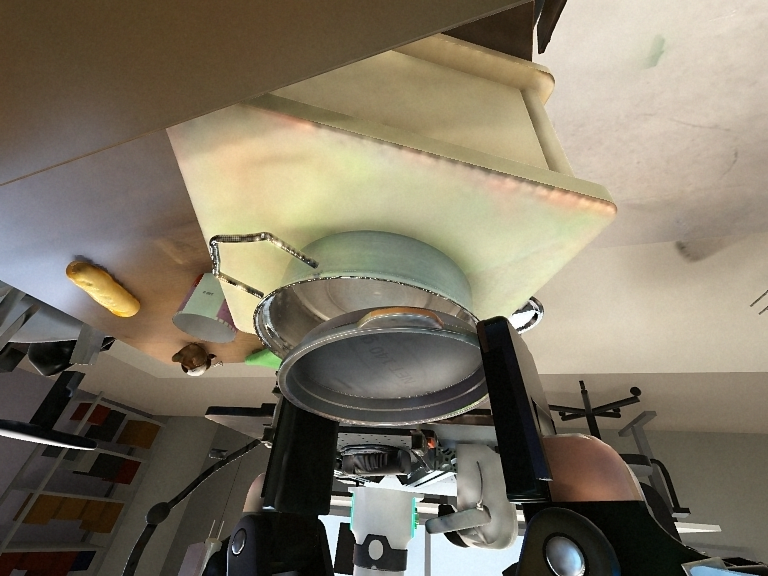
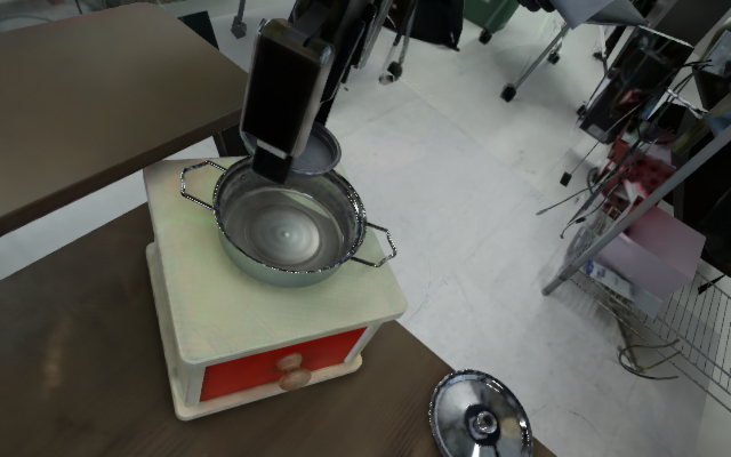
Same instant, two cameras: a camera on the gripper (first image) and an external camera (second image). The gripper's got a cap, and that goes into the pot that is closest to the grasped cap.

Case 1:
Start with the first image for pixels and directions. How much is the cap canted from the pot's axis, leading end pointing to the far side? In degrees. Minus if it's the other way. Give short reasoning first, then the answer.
Leading end at (391, 361)
10 mm back along its center line: (392, 392)
If it were straight, that would be at (388, 393)
The difference has a component of 0.9 px to the near side
At about 1.12 px/mm, that's 0.9 / 1.12 = 0.8 mm
Its rear end leans asin(0.8 / 10) = 5° that way, so its leading end points to the far side
=> 5
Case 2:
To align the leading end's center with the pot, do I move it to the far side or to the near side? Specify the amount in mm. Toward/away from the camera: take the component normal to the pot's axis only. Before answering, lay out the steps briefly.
The first image: leading end at (391, 361), pot at (370, 348)
The second image: leading end at (288, 149), pot at (293, 207)
Let g be the gap along the axis, d the offset away from the first image's camera, and s the offset to the right in the first image
s ≈ 8.2 mm
In the first image it looks 3.2 mm out along the axis: 0.9 g + 0.43 d - 0.01 s = 3.2
In the second image it looks 34.9 mm out along the axis: 0.67 g - 0.57 d + 0.48 s = 34.9
Solving: g = 19.0 mm, d = -32.0 mm
=> 32.0 mm to the far side
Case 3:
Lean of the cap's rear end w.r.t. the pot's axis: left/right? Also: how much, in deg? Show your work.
Leading end at (391, 361)
10 mm back along its center line: (392, 392)
If it were straight, that would be at (388, 393)
The difference has a component of 3.9 px right
At about 3.37 px/mm, that's 3.9 / 3.37 = 1.2 mm
Its rear end leans asin(1.2 / 10) = 7° that way, so its leading end points left
=> 7° right
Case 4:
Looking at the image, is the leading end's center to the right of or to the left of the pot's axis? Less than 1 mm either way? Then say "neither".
right
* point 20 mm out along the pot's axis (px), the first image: (364, 394)
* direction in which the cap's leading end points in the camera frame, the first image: [-0.02, -0.75, 0.66]
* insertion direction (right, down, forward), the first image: [0.10, -0.80, 0.60]
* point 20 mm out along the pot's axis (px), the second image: (300, 186)
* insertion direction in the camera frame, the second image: [-0.32, 0.60, 0.73]
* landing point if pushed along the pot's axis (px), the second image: (283, 169)
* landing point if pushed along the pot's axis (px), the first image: (396, 311)
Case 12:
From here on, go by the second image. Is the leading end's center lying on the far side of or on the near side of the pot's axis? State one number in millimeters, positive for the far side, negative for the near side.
30.4
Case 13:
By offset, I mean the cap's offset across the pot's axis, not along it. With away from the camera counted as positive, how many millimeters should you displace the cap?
-30.4 mm
